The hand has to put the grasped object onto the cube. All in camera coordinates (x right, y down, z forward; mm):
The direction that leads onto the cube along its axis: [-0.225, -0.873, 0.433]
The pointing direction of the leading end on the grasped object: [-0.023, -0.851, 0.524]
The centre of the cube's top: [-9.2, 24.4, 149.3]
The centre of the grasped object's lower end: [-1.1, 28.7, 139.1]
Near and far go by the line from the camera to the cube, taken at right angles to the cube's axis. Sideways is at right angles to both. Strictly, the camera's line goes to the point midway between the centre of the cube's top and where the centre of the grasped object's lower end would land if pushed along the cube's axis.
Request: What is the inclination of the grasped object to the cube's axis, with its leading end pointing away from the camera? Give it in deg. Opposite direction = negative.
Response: 5.7
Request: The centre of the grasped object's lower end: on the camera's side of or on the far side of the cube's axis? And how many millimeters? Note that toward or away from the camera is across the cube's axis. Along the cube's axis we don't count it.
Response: 7.1 mm to the camera's side
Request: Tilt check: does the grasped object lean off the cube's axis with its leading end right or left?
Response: Right
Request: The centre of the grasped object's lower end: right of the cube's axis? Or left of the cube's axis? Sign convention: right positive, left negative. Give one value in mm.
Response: 6.3
